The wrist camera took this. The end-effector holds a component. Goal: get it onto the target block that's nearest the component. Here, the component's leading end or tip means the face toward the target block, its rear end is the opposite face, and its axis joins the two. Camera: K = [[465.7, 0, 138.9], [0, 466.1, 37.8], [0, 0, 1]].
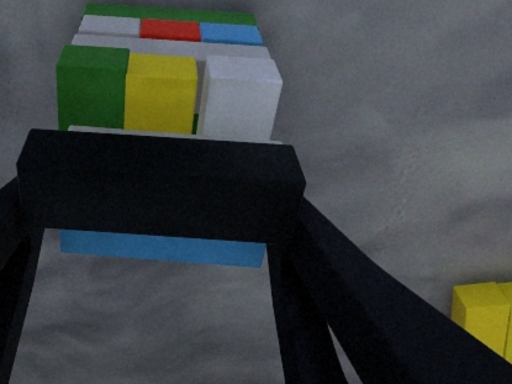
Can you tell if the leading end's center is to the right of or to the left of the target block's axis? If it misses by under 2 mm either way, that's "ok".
ok
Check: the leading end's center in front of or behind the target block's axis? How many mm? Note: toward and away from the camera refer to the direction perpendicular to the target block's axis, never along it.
behind, 3 mm
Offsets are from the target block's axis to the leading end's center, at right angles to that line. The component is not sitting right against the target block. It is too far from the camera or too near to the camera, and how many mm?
Too far from the camera, by 3 mm.
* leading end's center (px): (158, 167)
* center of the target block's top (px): (159, 104)
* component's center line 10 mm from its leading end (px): (157, 205)
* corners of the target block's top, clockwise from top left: (124, 73), (200, 78), (192, 134), (122, 129)
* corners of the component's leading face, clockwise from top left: (29, 126), (293, 143), (278, 204), (35, 188)
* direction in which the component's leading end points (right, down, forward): [0.05, -0.46, 0.89]
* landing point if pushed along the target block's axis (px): (159, 115)
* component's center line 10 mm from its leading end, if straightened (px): (157, 205)
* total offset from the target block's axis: 3 mm
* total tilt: 0 degrees
